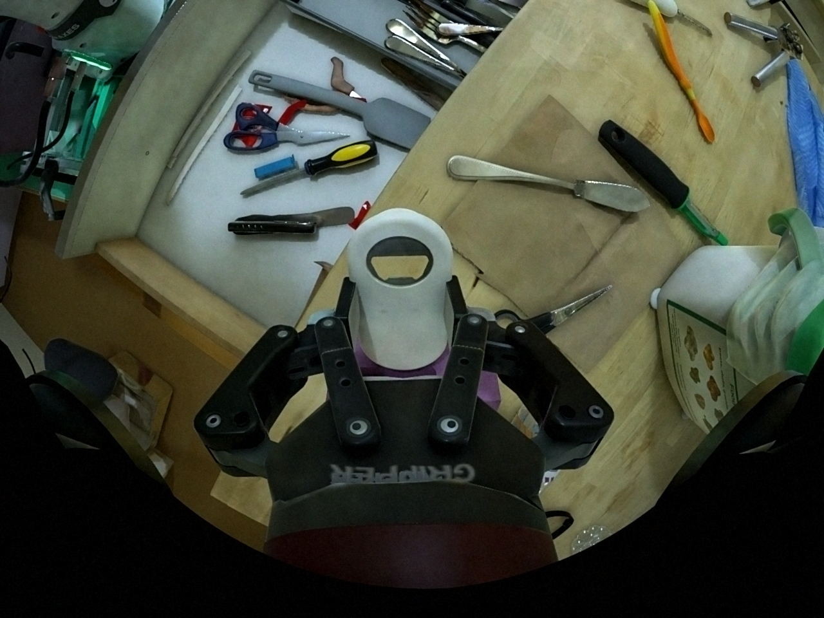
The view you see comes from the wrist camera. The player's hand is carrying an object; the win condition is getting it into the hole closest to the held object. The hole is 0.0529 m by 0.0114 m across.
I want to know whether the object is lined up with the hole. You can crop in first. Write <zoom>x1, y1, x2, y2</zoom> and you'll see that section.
<zoom>270, 170, 500, 400</zoom>
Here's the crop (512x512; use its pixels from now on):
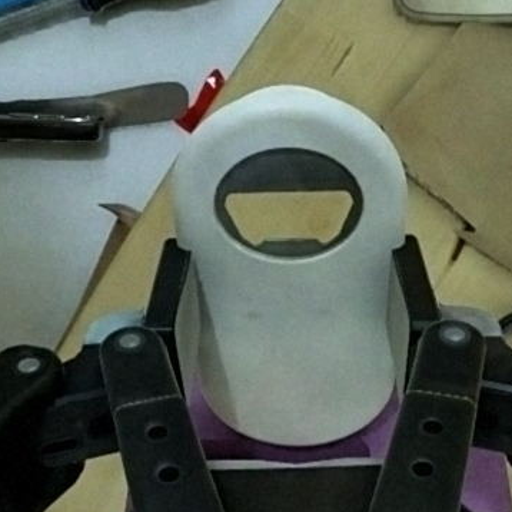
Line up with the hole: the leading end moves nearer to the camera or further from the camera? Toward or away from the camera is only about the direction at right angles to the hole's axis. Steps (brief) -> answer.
Leading end at (299,439), hole at (274,456)
Gap along the axis ≈ 0.4 mm
Pushed straight in, it lands at (299,440)
Its miss has a component of 14.2 px further from the camera
Scale that way ≈ 3.0 px/mm
Offset = 14.2 / 3.0 = 4.7 mm
So: nearer
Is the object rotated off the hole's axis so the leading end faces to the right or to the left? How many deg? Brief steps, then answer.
Leading end at (299,439)
50 mm back along its center line: (293,304)
If it were straight, that would be at (293,317)
The difference has a component of 1.3 px to the right
At about 4.29 px/mm, that's 1.3 / 4.29 = 0.3 mm
Its rear end leans asin(0.3 / 50) = 0° that way
So: 0 degrees
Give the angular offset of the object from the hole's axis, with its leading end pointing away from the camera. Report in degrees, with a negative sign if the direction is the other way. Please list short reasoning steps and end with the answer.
Leading end at (299,439)
50 mm back along its center line: (293,304)
If it were straight, that would be at (293,317)
The difference has a component of 12.7 px further from the camera
At about 3.13 px/mm, that's 12.7 / 3.13 = 4.1 mm
Its rear end leans asin(4.1 / 50) = 5° that way, so its leading end points nearer to the camera
So: -5
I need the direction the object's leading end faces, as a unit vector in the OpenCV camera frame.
[0.02, 0.74, 0.67]
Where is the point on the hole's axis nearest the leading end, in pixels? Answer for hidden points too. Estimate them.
(274,455)
